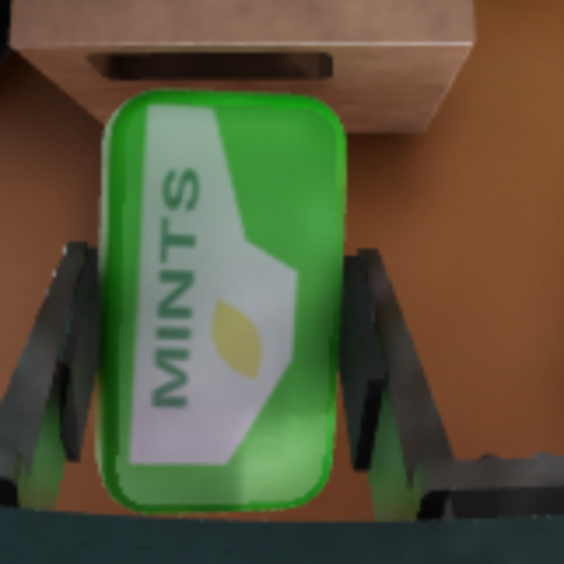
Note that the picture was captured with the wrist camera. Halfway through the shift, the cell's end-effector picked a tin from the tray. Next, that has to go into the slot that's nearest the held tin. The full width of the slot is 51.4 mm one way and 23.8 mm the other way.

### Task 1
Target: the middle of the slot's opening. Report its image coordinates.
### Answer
(211, 66)
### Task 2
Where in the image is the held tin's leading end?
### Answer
(224, 94)
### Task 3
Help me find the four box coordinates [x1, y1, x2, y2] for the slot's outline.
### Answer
[81, 51, 333, 80]
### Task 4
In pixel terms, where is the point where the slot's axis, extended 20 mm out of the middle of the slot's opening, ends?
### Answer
(209, 159)
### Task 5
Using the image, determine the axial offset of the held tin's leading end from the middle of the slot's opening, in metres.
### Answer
0.0063 m
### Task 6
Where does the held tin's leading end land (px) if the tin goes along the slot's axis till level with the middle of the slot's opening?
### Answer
(224, 65)
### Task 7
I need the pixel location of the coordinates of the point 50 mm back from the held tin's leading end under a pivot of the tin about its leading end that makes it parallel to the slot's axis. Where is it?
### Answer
(217, 334)
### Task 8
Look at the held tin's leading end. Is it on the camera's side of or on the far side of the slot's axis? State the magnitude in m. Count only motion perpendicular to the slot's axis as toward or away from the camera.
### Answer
Hard to tell from this view: somewhere between 0.0130 m to the camera's side and 0.0010 m to the far side. A closer look or another angle would help.
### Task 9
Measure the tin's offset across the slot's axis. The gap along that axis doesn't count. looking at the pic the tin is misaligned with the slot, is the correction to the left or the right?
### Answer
to the left
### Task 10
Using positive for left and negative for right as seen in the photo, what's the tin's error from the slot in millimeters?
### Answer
-2.8 mm
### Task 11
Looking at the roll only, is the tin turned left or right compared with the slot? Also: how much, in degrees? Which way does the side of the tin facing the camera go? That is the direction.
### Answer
right, 18°
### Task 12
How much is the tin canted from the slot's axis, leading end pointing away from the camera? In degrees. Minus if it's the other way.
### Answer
-7
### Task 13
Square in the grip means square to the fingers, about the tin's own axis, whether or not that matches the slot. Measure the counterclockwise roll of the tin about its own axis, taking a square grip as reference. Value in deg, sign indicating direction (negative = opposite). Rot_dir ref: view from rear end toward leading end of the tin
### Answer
-12
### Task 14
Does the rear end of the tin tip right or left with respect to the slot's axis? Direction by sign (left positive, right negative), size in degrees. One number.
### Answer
0
